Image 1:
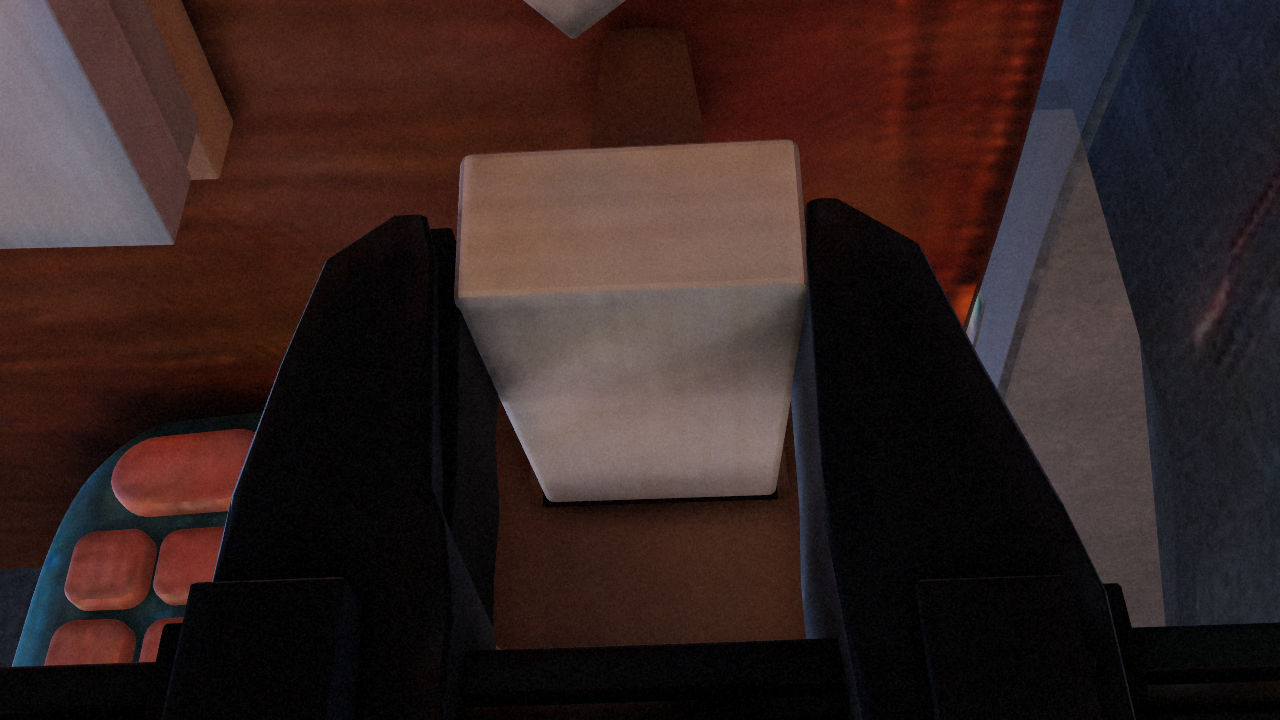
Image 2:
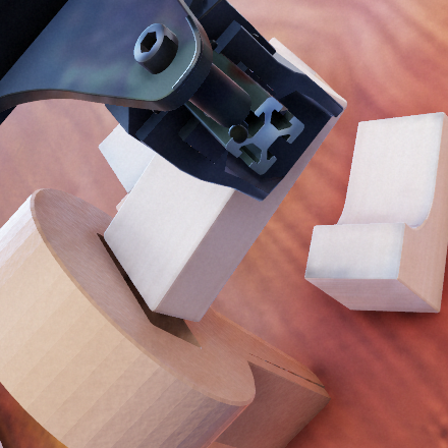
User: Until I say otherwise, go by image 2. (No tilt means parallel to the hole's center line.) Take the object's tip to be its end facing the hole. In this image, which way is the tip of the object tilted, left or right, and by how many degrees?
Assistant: Right, 9 degrees
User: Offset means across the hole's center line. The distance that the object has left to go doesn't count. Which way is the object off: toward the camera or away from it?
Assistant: Toward the camera, 1.9 mm.
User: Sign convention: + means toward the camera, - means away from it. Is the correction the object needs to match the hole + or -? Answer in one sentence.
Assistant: The correction is -.
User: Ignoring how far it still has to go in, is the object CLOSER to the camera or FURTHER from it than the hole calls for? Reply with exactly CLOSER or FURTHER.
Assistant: CLOSER
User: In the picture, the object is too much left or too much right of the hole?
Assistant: Too much left
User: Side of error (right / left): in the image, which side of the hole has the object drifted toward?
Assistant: Left
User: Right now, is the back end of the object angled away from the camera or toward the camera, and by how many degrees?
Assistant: Toward the camera, 7 degrees
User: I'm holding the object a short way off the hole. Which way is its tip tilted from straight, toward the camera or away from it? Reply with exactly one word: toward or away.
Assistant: away
